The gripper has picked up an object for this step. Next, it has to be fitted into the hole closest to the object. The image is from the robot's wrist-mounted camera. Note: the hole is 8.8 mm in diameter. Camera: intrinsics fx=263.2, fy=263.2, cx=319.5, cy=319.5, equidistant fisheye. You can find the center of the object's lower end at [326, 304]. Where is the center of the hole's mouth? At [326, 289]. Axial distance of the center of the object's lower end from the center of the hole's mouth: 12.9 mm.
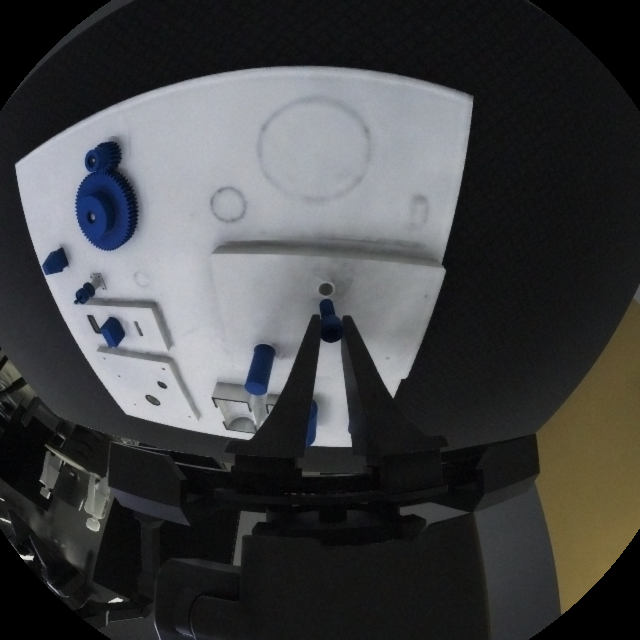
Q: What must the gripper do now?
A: Swing the object's rear end 7 degrees left, pivoting on its leading end. Move the object 2 mm closer to the camera. Then guide it straight in.
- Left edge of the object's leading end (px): [319, 304]
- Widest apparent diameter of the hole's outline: 14 px
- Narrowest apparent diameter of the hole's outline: 12 px
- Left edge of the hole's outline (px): [318, 289]
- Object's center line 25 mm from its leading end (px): [331, 330]
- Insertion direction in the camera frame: [0.03, -0.61, 0.79]
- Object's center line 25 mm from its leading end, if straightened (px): [325, 331]
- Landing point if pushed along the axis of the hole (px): [326, 292]
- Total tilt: 7 degrees
